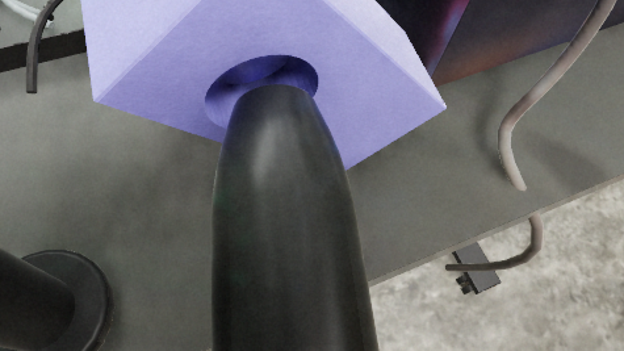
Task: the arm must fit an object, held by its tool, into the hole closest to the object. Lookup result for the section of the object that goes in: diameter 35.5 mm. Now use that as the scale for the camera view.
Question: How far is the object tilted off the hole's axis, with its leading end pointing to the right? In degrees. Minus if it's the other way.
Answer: 12
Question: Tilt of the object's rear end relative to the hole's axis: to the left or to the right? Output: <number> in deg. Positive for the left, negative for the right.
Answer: 12
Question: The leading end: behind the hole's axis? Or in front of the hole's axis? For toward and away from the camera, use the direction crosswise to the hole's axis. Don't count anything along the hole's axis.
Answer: In front
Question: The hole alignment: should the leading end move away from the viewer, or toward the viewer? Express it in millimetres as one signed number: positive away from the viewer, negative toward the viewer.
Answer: 4.5
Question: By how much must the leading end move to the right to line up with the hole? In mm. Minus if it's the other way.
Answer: -2.5
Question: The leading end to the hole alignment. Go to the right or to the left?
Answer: Left
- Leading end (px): [274, 105]
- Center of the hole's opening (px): [262, 96]
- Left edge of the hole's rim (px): [206, 115]
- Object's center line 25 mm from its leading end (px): [280, 179]
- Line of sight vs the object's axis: 55 degrees
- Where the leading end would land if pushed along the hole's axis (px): [267, 86]
